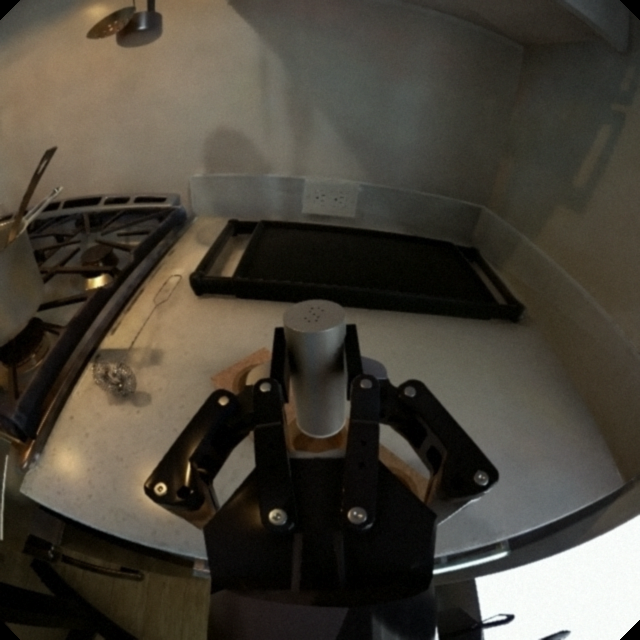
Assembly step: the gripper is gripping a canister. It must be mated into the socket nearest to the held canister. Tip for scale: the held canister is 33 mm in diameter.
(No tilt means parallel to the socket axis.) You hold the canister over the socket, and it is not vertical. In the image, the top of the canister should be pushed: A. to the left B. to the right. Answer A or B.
B

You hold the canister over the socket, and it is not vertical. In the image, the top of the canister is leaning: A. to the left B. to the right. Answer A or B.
A

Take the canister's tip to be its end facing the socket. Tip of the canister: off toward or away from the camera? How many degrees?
Toward, 7°

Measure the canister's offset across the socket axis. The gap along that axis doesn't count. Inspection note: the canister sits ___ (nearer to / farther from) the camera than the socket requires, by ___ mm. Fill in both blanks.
Nearer to, 2.3 mm

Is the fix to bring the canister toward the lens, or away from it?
Away from the lens, 2.3 mm.

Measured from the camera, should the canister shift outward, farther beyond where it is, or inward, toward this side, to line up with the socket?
Outward
